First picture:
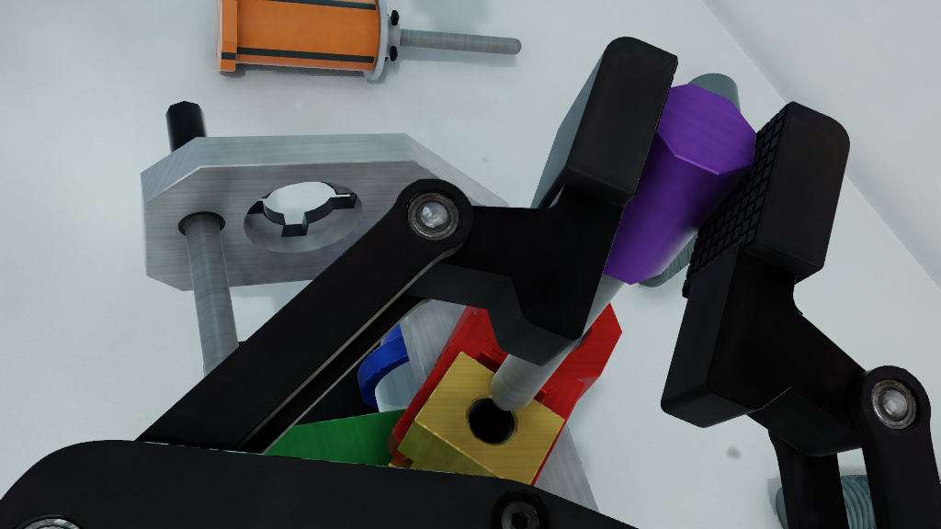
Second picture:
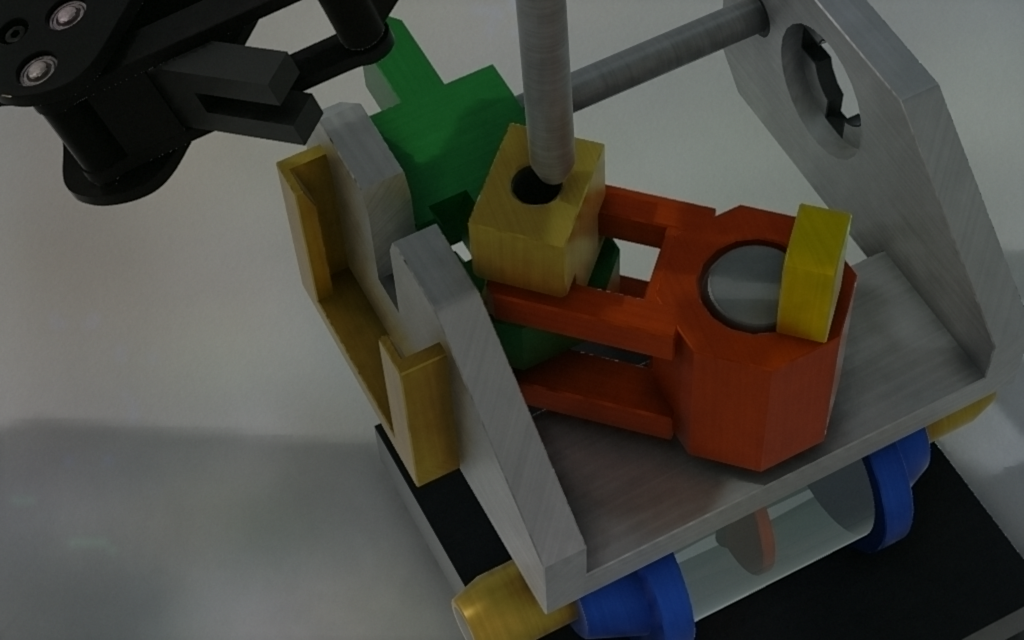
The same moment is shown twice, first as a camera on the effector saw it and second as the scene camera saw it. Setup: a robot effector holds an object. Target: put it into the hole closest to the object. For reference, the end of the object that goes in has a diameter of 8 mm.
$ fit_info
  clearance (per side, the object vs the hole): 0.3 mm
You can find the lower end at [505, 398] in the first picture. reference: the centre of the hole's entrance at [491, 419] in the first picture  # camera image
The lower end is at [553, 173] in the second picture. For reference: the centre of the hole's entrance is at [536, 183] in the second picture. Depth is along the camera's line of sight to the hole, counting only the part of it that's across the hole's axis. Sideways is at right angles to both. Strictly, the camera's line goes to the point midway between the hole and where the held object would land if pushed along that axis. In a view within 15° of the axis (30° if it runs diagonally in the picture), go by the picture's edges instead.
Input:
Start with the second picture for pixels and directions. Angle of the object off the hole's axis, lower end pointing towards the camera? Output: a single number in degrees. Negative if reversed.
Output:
1
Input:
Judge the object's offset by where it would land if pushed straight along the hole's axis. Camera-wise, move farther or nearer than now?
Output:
Farther
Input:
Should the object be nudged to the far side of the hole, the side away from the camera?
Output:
Yes
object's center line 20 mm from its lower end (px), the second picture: [548, 98]
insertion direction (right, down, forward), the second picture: [0.04, 0.55, 0.83]
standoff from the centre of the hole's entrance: 4 mm
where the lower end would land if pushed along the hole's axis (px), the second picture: [554, 186]
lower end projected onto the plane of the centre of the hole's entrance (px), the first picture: [498, 406]
